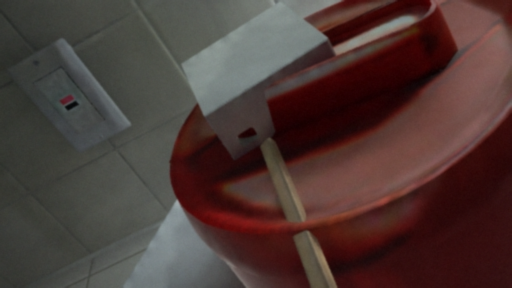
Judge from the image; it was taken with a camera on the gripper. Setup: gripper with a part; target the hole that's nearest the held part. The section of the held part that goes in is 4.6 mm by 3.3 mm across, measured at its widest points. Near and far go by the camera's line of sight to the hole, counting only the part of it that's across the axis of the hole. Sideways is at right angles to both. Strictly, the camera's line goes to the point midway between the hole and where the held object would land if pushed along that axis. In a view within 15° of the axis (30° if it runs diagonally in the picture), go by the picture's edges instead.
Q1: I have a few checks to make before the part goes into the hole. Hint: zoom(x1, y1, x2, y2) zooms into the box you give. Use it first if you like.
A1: zoom(200, 90, 310, 200)
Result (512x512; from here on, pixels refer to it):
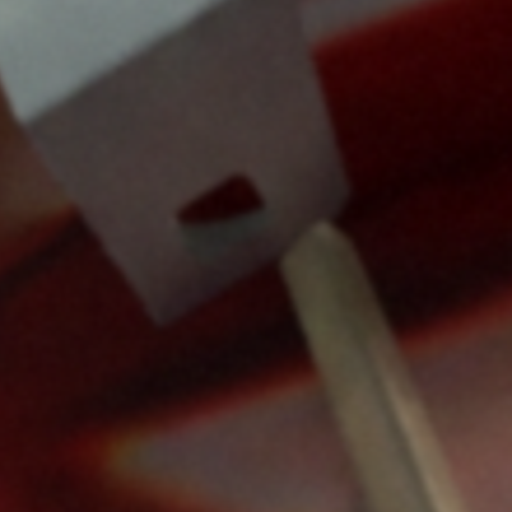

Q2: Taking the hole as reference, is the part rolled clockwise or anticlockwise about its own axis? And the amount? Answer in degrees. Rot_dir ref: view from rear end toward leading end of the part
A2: 17 deg anticlockwise

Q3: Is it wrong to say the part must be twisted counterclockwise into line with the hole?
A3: Yes

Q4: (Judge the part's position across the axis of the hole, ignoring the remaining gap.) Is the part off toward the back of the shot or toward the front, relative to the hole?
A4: Toward the back

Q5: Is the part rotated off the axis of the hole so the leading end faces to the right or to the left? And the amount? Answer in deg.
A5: 5 deg right

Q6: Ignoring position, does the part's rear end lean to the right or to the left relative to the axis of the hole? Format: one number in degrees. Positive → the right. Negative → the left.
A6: -5

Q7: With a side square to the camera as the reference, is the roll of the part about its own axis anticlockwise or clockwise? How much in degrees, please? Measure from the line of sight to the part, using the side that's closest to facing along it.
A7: 26 deg anticlockwise

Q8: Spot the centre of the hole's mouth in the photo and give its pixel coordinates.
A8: (221, 217)

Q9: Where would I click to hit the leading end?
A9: (316, 254)

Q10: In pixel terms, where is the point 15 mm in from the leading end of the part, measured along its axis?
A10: (364, 376)

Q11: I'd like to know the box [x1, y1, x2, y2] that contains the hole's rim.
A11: [174, 175, 273, 264]

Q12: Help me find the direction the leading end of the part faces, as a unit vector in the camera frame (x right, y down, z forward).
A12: [-0.18, -0.49, 0.85]

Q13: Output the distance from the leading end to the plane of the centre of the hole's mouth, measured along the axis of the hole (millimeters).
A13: 3

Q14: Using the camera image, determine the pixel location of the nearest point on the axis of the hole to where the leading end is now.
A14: (233, 239)

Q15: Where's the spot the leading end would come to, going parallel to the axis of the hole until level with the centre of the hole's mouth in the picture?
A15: (302, 233)
